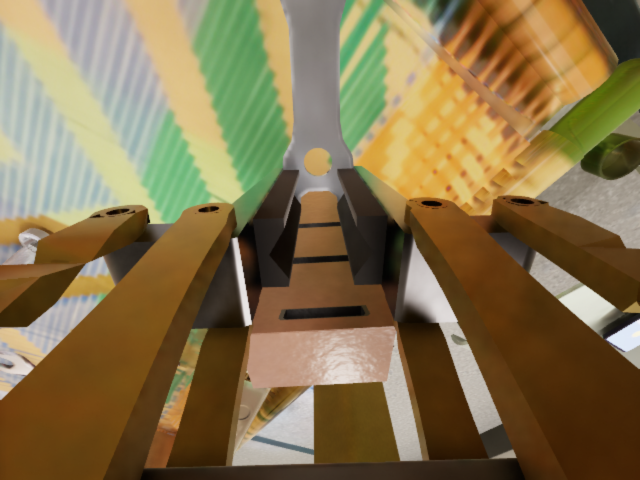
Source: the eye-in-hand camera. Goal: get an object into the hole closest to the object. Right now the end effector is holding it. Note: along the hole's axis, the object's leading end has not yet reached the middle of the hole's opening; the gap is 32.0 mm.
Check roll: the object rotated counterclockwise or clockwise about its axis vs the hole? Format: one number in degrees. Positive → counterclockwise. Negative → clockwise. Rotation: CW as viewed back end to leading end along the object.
-2

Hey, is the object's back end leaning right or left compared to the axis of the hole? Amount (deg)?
1° right

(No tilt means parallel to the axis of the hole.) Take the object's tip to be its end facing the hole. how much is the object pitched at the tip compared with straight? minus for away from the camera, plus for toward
+3°

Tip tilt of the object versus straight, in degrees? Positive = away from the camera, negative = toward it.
-3°
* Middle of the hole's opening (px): (321, 259)
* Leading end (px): (319, 210)
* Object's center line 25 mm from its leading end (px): (317, 160)
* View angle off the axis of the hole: 53°
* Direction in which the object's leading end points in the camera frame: [0.03, 0.86, 0.50]
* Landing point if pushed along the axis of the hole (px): (321, 259)
